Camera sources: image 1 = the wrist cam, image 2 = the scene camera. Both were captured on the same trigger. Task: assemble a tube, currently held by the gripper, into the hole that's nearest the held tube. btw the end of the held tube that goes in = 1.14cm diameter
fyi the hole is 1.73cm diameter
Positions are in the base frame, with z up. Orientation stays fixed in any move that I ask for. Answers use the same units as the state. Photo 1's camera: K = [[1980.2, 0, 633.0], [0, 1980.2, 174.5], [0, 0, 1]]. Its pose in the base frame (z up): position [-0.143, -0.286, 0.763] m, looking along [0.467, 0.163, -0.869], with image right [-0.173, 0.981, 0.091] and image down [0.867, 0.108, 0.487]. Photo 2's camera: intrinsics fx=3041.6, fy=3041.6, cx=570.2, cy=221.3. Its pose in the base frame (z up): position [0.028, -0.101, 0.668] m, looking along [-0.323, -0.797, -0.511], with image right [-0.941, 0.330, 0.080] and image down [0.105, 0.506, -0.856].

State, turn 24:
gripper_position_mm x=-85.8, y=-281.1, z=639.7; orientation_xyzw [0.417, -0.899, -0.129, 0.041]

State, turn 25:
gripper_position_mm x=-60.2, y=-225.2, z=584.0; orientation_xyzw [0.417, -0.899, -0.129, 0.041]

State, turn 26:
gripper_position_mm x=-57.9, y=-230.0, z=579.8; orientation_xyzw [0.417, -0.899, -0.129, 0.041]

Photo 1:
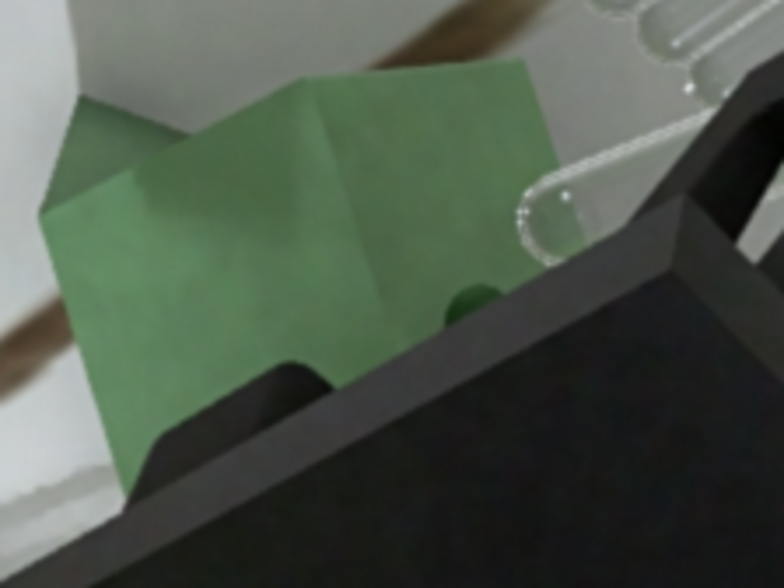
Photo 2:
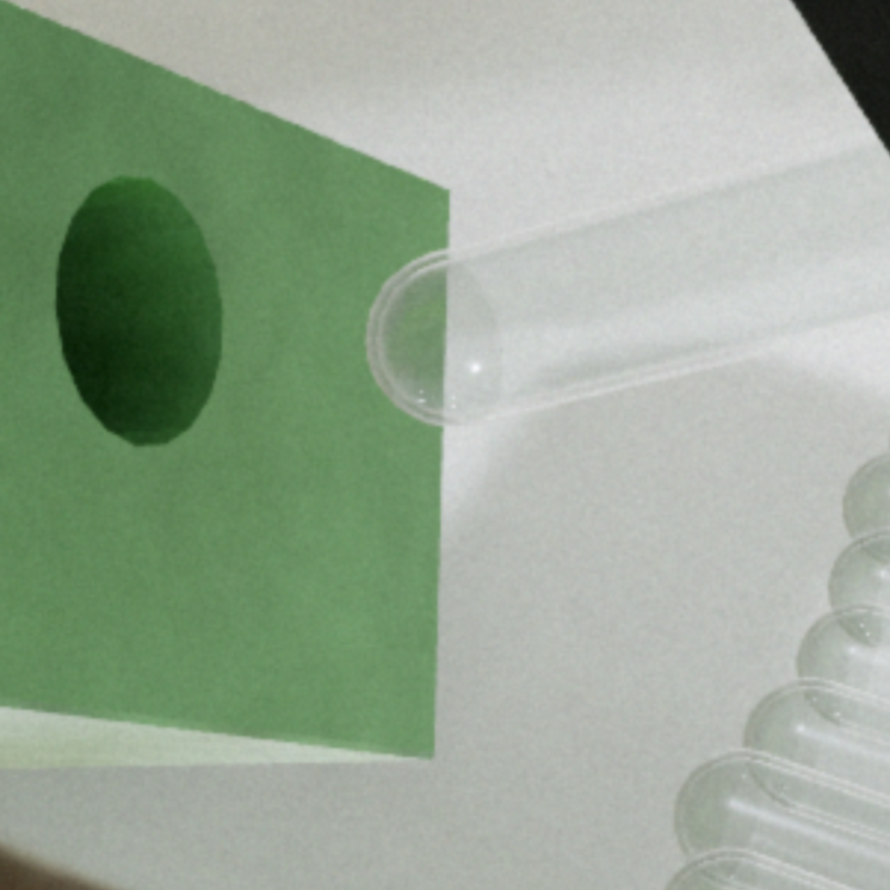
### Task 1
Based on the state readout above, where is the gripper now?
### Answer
x=-57.9, y=-230.0, z=579.8
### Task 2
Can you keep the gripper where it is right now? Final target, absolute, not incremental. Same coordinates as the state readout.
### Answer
x=-57.9, y=-230.0, z=579.8
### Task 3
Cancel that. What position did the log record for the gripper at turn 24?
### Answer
x=-85.8, y=-281.1, z=639.7
